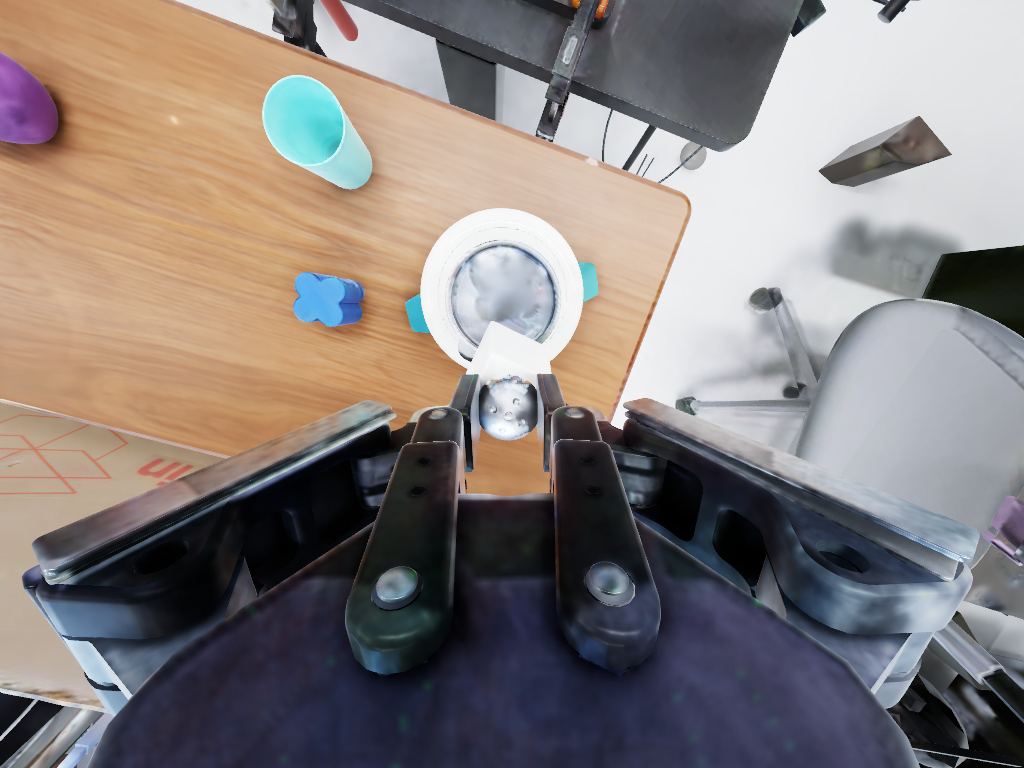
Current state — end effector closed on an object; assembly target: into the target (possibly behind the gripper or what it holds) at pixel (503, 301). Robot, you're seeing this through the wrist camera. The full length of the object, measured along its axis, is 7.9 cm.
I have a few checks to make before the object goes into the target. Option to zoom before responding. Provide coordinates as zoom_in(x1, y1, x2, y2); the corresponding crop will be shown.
zoom_in(330, 180, 710, 560)
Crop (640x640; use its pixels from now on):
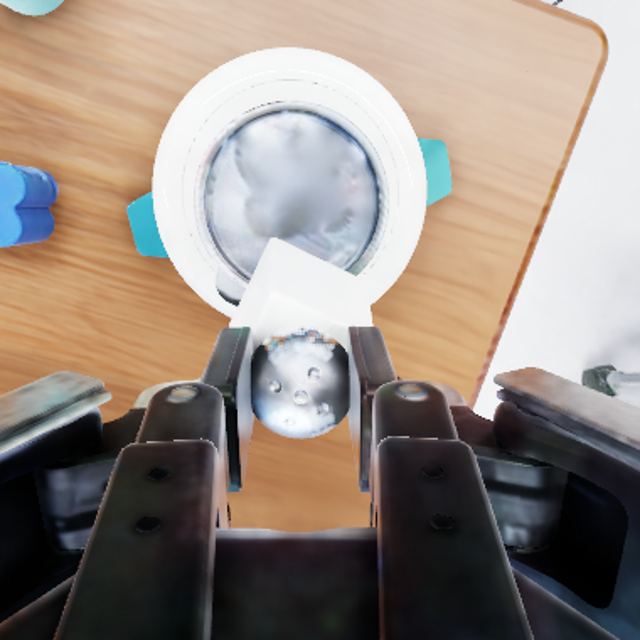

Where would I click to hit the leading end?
[297, 304]

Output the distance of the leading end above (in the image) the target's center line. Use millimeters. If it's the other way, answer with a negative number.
-32.8

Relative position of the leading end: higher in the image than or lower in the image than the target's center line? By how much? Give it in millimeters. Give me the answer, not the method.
Lower, 32.8 mm

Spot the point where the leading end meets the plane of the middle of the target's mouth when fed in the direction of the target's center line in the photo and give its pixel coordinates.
[296, 303]

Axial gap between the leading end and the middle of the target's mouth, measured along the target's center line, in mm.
Can't tell exactly from nearly end-on: roughly 0 to 17 mm. A side view would settle it.

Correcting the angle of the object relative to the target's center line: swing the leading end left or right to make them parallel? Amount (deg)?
Left, 1 degree

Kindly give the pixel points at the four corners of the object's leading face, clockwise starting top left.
[271, 234], [367, 281], [320, 368], [228, 327]

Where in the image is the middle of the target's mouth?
[292, 204]

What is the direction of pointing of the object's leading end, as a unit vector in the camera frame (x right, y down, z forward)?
[-0.02, -0.33, 0.94]

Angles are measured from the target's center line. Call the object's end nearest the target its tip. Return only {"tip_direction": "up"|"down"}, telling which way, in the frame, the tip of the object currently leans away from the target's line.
{"tip_direction": "up"}

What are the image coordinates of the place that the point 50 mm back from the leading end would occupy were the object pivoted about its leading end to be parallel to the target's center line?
[302, 335]

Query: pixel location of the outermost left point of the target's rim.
[203, 204]

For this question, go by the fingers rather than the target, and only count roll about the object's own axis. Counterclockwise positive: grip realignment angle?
+26°
